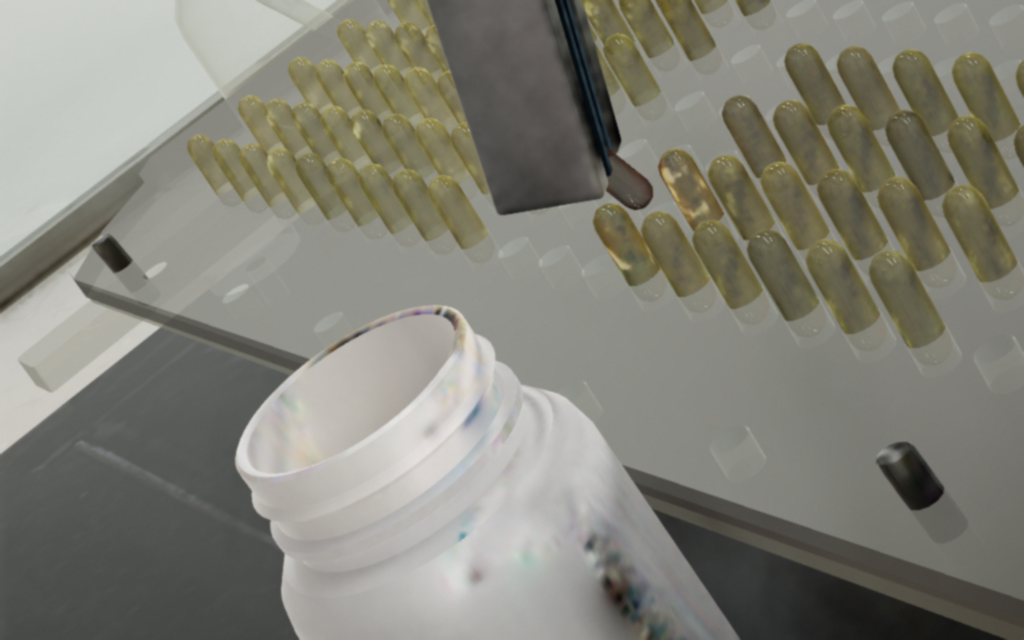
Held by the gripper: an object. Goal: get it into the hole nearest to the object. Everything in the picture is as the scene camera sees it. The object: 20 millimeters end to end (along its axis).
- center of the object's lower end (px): (649, 203)
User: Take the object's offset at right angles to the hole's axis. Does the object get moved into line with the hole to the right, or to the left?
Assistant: right
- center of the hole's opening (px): (659, 212)
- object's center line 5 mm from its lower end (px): (627, 185)
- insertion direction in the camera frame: [0.49, 0.78, 0.38]
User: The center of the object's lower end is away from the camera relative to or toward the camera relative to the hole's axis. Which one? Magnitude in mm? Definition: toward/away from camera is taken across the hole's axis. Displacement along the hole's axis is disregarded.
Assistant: toward, 2.4 mm
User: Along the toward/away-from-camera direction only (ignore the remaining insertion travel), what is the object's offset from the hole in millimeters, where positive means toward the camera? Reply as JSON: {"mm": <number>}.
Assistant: {"mm": 2.4}
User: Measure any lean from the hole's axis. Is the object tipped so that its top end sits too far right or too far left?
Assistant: left
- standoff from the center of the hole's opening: 3.5 mm
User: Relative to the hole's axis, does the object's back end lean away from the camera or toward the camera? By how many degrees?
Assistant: away, 8°
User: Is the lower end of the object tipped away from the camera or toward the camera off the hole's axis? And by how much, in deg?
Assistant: toward, 8°
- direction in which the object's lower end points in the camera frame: [0.77, 0.60, 0.22]
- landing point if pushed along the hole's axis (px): (658, 219)
